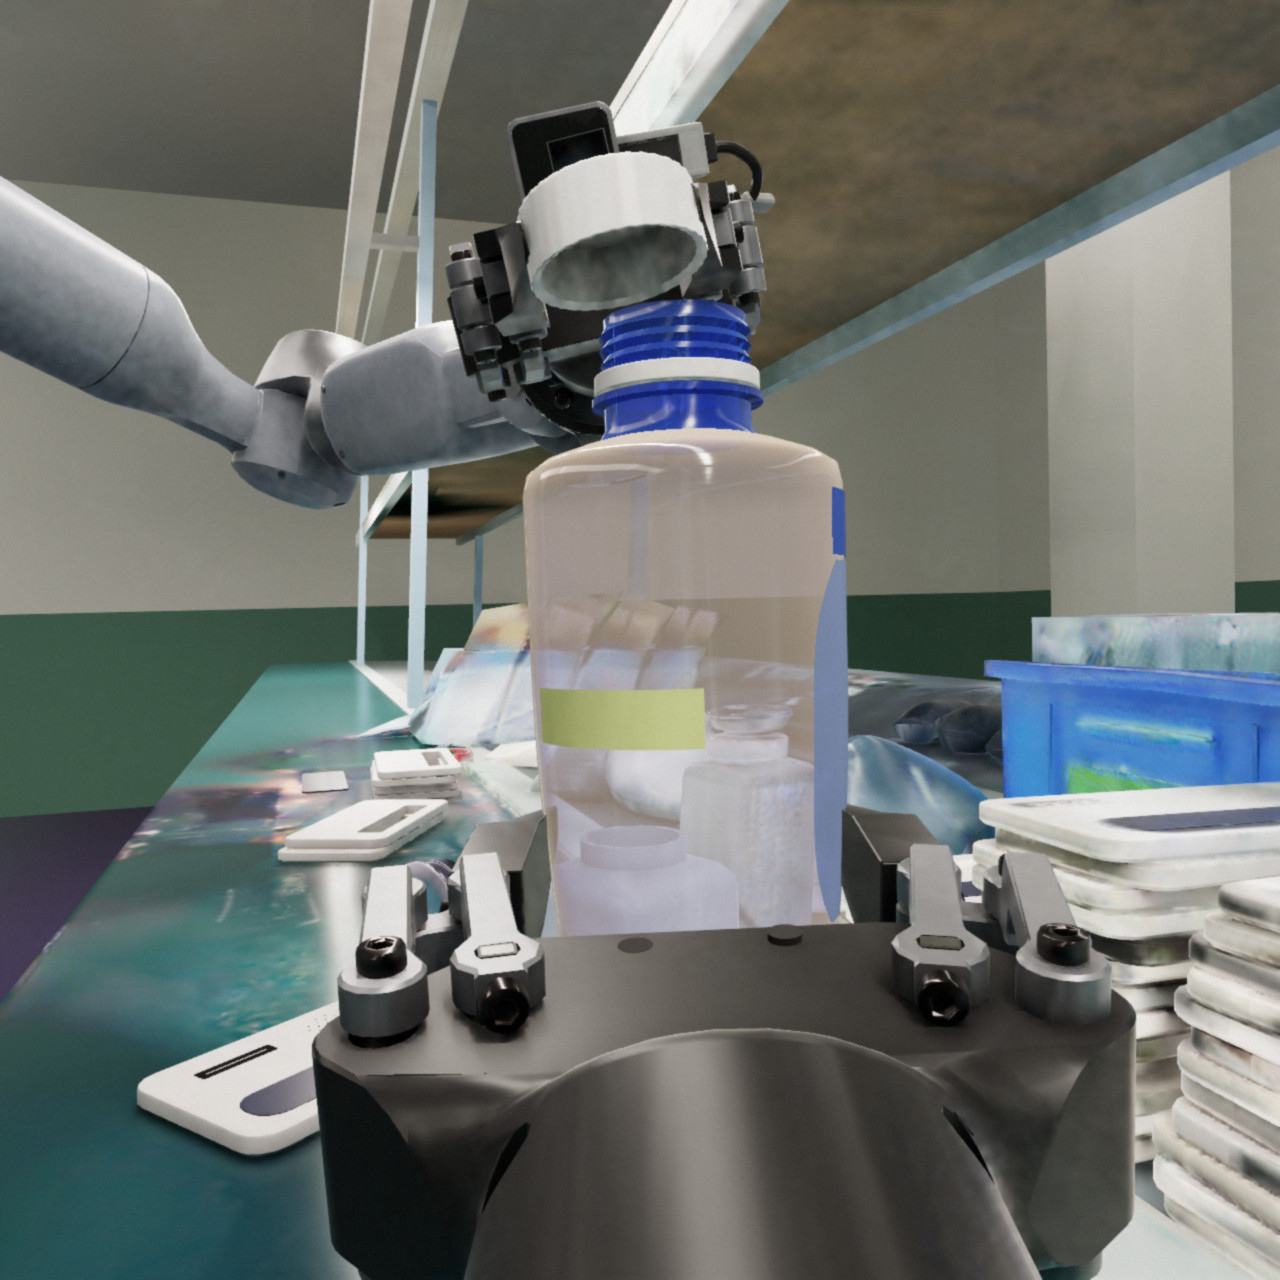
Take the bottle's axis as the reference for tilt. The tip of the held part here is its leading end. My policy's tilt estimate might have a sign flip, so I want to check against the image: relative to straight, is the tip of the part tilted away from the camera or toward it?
The tip is tilted toward the camera.
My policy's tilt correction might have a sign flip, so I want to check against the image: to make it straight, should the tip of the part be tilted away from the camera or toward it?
The tip should be tilted away from the camera.
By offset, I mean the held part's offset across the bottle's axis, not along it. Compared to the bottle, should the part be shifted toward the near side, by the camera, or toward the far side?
Toward the far side, 6.6 mm.
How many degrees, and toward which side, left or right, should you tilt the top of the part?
11 degrees, right
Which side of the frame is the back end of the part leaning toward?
Left
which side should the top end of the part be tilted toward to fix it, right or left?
right
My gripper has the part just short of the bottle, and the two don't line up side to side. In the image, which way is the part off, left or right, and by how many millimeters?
Left, 11.0 mm
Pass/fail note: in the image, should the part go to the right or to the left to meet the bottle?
To the right
